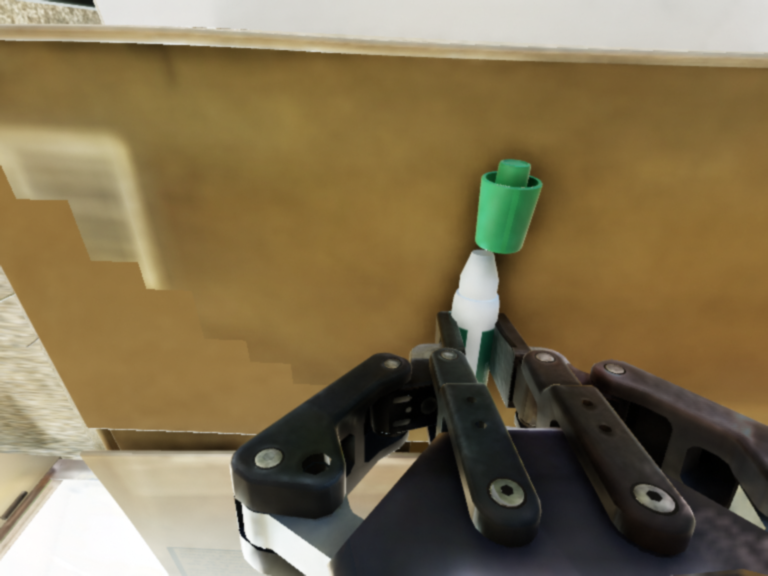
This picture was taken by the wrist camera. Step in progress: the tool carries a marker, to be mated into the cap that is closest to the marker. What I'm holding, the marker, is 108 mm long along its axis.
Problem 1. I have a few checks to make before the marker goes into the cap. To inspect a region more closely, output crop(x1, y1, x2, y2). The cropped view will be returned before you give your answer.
crop(400, 190, 560, 350)
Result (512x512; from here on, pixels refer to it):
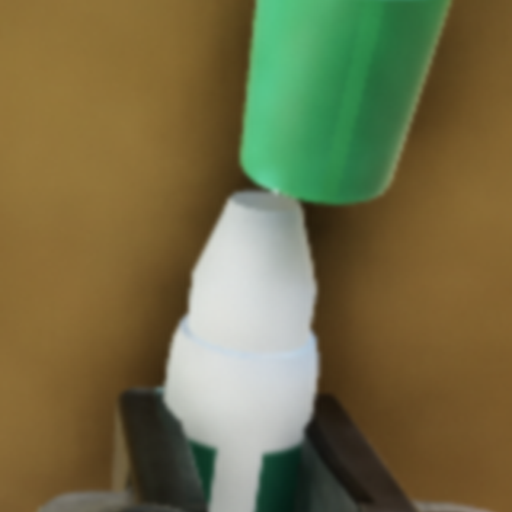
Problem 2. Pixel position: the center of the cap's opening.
[314, 171]
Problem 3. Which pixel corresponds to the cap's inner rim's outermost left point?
[247, 160]
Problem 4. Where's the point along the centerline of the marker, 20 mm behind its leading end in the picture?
[243, 357]
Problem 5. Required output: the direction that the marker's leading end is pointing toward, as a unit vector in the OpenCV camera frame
[0.04, -0.93, -0.38]
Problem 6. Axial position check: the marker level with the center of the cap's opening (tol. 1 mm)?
no
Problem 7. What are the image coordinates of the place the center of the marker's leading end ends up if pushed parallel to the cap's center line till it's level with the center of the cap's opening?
[274, 151]
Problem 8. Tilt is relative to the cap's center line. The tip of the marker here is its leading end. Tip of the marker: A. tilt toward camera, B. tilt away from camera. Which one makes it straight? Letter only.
A
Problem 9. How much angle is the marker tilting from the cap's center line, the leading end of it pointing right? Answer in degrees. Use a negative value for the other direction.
-3
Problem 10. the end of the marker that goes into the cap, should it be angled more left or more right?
right
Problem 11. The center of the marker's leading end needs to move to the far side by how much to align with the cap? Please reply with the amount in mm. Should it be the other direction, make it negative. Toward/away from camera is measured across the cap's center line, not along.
-3.9
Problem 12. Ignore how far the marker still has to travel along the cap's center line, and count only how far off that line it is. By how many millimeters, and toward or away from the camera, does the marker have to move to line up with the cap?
3.9 mm toward the camera.
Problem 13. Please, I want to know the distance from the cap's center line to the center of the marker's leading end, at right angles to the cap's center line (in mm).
6.0
